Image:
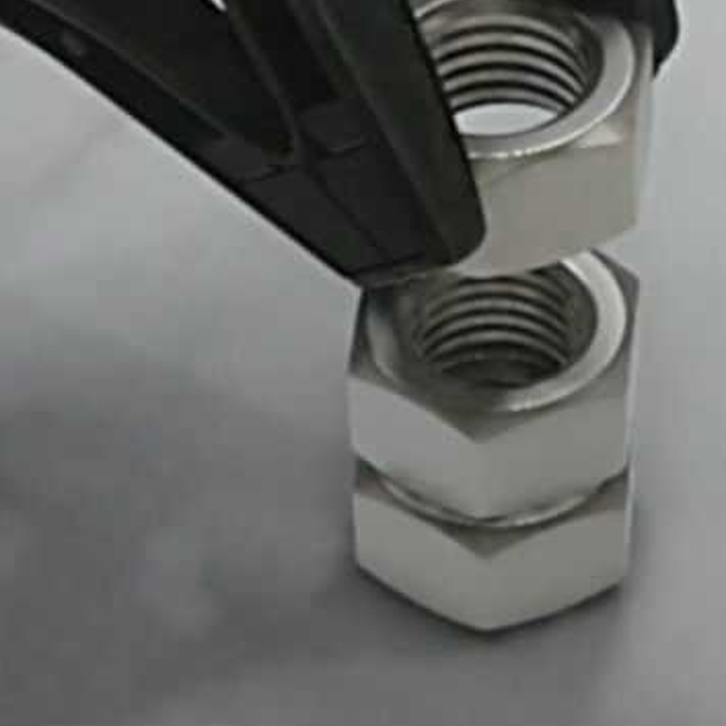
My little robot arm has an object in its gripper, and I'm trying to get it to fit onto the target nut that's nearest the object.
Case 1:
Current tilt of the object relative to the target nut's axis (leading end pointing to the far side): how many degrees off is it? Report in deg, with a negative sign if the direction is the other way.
-1.0

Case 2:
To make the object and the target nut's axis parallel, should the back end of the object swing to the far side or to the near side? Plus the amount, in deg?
1.0° to the near side

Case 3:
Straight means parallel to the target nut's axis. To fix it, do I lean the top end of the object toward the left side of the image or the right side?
Right side
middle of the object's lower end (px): (501, 174)
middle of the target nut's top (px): (497, 313)
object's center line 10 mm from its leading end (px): (495, 81)
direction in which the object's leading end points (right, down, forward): [0.06, 0.70, 0.71]
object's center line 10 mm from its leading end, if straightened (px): (501, 83)
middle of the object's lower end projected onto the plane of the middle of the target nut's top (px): (502, 314)
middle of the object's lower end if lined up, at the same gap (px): (496, 172)
